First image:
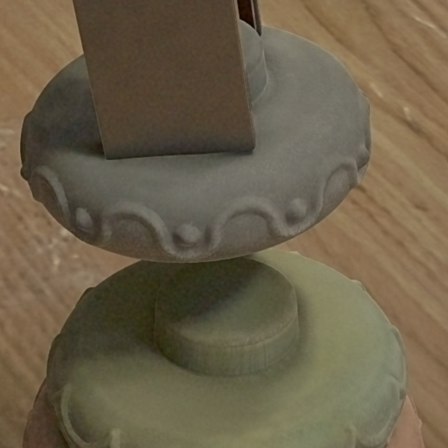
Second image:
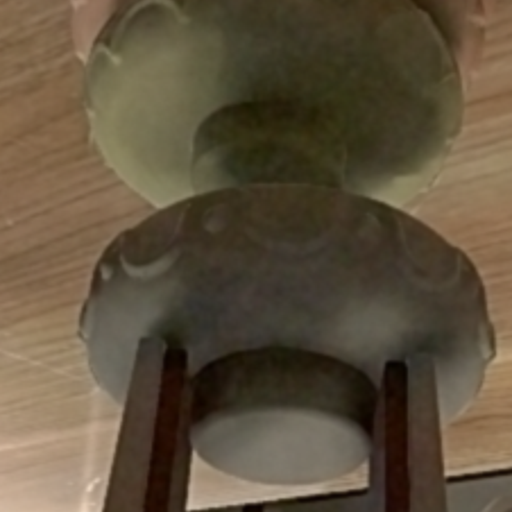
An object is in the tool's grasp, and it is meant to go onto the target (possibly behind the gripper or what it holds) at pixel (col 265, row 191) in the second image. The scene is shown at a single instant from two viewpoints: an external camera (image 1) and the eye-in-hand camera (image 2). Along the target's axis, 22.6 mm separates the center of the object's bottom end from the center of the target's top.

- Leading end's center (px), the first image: (200, 175)
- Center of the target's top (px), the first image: (226, 294)
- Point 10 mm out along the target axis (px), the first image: (225, 250)
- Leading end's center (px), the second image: (289, 293)
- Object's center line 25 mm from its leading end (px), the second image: (280, 440)
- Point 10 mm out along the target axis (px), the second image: (260, 240)
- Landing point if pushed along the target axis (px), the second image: (297, 175)
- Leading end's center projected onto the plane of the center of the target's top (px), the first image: (201, 276)
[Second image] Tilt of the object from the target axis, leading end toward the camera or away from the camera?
Away
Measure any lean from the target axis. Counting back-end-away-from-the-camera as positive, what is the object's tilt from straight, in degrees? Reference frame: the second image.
-4 degrees
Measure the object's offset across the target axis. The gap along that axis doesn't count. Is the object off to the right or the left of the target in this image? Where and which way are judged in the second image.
The right
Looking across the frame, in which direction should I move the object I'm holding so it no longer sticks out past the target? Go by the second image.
To the left.
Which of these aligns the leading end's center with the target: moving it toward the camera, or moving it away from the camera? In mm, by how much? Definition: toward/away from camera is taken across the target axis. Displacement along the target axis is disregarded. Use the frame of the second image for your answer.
Away, 5 mm
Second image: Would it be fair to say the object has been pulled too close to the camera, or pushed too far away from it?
pulled
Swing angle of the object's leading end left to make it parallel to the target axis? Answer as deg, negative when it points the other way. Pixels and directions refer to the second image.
0
